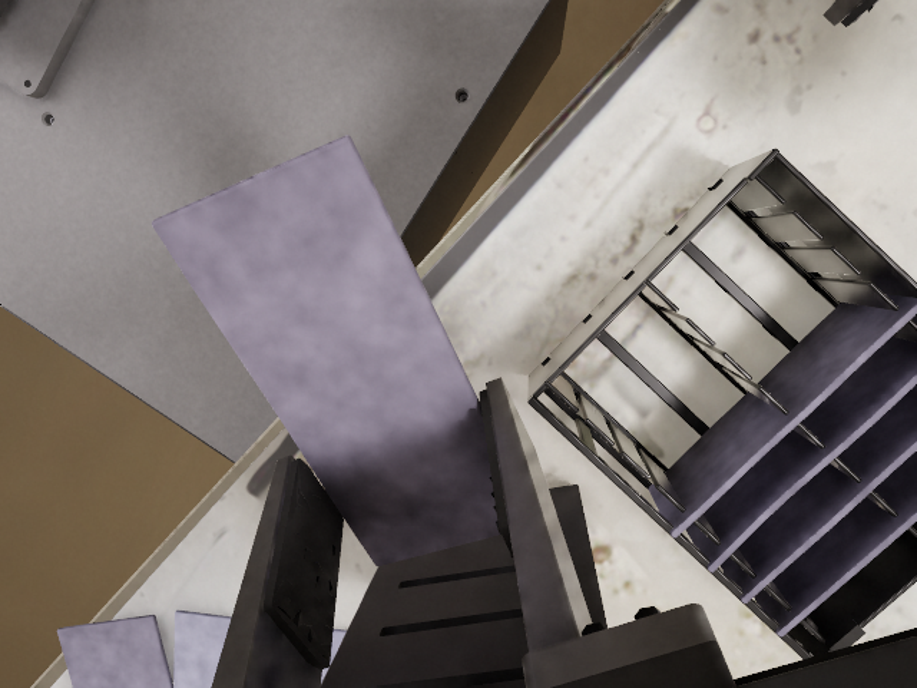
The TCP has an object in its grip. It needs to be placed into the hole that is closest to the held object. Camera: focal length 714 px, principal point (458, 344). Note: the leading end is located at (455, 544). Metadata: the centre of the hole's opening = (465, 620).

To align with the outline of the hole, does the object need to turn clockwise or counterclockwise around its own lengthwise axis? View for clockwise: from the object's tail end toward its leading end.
counterclockwise
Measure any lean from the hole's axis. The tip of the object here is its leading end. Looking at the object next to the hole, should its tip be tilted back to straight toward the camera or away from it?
Its tip should be tilted back toward the camera.
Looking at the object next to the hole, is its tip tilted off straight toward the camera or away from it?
Its tip is tilted off away from the camera.
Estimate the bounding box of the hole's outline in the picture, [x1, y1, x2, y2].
[378, 603, 554, 636]
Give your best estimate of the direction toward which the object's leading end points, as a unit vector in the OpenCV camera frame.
[0.39, 0.81, 0.43]
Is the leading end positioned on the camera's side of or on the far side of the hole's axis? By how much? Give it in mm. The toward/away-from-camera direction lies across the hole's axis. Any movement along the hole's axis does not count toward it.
3.3 mm to the camera's side
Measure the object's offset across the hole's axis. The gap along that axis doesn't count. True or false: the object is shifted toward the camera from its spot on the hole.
True
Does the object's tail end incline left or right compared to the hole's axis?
left
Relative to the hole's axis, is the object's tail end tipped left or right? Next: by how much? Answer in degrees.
14.3 degrees left
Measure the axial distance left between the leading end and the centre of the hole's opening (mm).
23.1
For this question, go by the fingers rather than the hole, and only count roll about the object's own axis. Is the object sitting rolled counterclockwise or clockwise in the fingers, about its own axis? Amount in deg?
5.8 degrees clockwise
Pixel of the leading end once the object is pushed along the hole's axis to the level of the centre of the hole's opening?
(471, 625)
